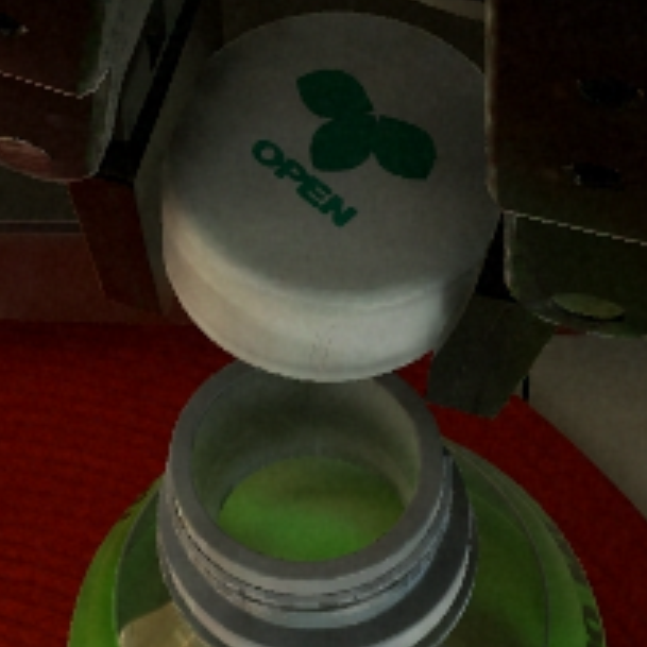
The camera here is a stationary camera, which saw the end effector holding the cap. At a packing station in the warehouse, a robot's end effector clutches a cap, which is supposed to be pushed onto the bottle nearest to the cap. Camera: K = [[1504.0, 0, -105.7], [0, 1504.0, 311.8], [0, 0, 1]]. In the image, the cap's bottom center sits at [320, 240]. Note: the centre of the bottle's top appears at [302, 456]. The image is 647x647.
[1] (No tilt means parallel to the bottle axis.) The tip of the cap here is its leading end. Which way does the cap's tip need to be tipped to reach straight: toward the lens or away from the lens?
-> Toward the lens, by 7.8°.

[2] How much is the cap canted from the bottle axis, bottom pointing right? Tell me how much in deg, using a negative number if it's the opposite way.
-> -6.1

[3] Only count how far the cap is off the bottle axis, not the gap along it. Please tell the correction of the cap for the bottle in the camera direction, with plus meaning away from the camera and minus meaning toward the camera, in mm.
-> -18 mm
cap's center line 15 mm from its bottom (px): [335, 162]
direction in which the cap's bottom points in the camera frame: [0.17, 0.41, 0.90]
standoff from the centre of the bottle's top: 10 mm
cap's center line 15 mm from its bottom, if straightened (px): [314, 144]
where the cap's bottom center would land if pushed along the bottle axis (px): [324, 295]
